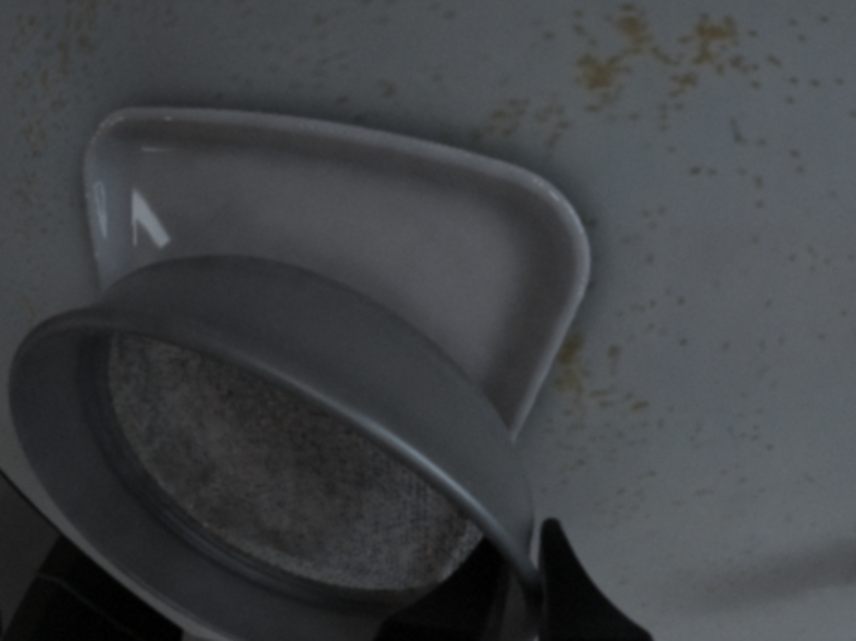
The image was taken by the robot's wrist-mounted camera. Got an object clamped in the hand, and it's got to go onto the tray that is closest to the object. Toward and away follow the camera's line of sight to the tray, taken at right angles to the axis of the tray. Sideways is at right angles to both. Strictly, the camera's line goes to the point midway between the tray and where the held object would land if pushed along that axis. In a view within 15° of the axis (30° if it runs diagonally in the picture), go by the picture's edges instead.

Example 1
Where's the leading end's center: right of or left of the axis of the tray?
Right
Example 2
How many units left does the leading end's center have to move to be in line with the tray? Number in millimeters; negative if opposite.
+11.9
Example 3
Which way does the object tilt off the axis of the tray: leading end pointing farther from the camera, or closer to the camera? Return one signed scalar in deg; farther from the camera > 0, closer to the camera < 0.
+0.9
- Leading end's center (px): (284, 477)
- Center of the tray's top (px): (281, 427)
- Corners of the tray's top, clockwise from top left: (76, 110), (625, 205), (435, 601), (173, 510)
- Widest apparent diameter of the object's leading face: 463 px
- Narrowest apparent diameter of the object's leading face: 286 px
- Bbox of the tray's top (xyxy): [76, 110, 625, 601]
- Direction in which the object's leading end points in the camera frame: [0.14, -0.67, 0.73]
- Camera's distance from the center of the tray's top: 21.3 cm
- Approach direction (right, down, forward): [0.15, -0.68, 0.72]
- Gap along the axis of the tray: 25.1 mm
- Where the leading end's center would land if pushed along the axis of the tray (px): (307, 434)
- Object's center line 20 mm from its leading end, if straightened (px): (265, 516)
